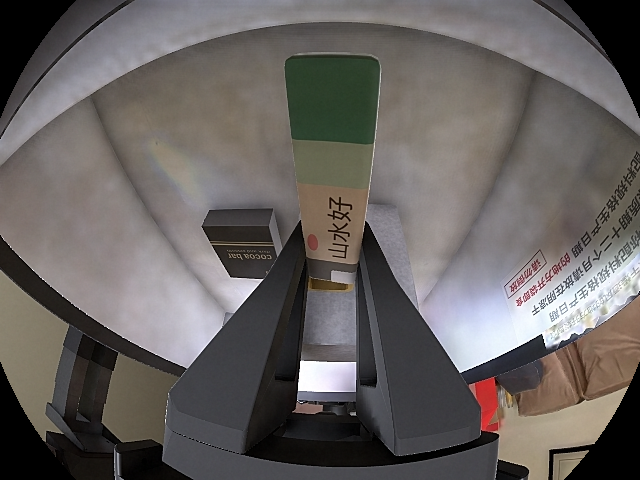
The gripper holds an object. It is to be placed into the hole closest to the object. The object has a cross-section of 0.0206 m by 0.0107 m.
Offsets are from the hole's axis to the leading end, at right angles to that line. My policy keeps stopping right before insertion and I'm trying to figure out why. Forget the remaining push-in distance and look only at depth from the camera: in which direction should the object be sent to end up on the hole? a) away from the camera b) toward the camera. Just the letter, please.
a
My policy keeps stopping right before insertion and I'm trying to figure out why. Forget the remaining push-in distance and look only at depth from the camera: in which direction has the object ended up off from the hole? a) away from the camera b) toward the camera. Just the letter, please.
b
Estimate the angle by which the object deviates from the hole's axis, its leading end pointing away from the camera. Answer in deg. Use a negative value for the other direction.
0
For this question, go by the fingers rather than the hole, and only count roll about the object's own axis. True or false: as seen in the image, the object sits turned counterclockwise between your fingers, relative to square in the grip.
False
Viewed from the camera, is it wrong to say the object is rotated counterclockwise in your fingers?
Yes
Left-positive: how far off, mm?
-1.8 mm
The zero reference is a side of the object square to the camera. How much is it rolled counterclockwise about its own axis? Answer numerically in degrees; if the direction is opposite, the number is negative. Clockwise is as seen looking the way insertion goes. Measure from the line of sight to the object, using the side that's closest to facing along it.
-9
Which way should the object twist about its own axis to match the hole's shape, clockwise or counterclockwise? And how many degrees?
counterclockwise, 9 deg
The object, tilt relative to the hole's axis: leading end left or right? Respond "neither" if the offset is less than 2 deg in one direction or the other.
neither
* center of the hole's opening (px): (328, 280)
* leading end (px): (332, 273)
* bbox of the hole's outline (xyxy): [307, 270, 349, 290]
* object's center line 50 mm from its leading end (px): (334, 176)
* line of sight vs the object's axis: 32 deg
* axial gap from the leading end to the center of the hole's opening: 17.0 mm
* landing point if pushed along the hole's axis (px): (332, 291)
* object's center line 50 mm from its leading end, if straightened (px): (334, 177)
